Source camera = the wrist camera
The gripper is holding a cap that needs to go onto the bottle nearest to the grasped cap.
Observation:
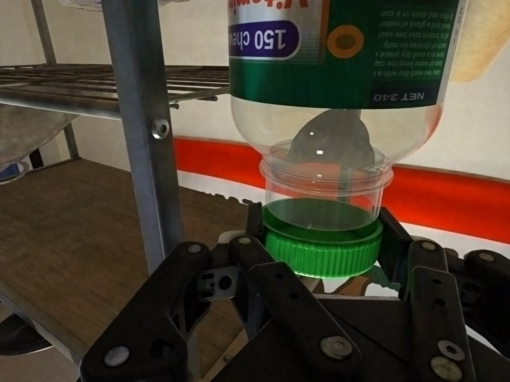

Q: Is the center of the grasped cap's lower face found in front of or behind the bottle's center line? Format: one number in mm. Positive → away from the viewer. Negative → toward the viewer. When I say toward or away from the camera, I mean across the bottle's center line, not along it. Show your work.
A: Leading end at x=318, y=216, bottle at x=320, y=203
Gap along the axis ≈ 10.0 mm
Pushed straight on, it lands at x=320, y=197
Its miss has a component of 5.7 px away from the viewer
Scale that way ≈ 0.92 px/mm
Offset = 5.7 / 0.92 = 6.2 mm
Answer: 6.2
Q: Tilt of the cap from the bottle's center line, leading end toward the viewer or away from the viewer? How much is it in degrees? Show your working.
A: Leading end at x=318, y=216
10 mm back along its center line: x=316, y=235
If it were straight, that would be at x=317, y=234
The difference has a component of 1.3 px toward the viewer
At about 1.05 px/mm, that's 1.3 / 1.05 = 1.2 mm
Its tail end leans asin(1.2 / 10) = 7° that way, so its leading end points away from the viewer
Answer: away, 7°
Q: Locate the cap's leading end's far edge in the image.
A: x=320, y=197
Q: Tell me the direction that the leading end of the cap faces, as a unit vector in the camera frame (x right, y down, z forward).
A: [0.03, -0.95, -0.30]
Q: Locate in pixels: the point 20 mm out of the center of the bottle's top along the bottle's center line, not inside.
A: x=317, y=240
